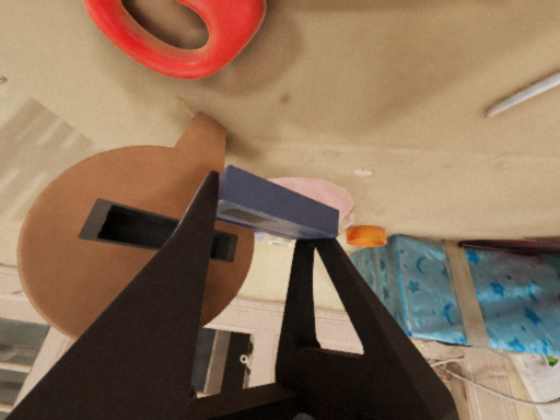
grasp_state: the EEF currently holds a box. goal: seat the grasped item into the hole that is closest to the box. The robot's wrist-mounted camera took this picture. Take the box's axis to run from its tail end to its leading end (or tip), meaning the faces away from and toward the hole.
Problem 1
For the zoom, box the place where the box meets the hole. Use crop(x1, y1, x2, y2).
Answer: crop(30, 30, 370, 370)
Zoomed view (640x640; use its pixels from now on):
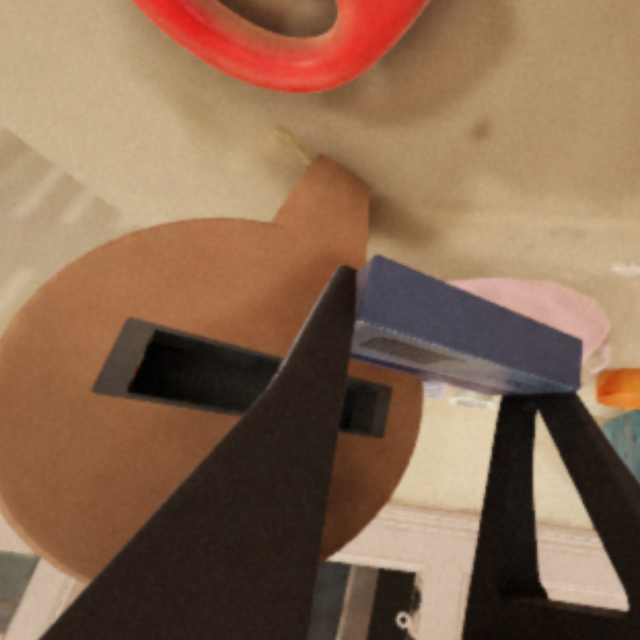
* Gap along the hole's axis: 18.8 mm

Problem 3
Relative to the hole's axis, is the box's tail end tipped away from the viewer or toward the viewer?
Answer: Toward

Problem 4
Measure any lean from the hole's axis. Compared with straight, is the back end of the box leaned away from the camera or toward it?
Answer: Toward the camera
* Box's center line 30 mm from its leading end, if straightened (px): (496, 333)
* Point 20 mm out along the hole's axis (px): (309, 381)

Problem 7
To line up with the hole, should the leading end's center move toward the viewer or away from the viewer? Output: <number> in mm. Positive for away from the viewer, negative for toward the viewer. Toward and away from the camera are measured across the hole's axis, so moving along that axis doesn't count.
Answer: -30.8

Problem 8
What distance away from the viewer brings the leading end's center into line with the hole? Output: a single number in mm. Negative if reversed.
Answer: -30.8
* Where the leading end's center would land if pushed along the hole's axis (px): (383, 363)
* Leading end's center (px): (417, 354)
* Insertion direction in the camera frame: [-0.70, 0.18, 0.69]
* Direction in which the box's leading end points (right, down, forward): [-0.53, 0.18, 0.83]
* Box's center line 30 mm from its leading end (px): (474, 333)
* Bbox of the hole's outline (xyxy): [125, 329, 379, 432]
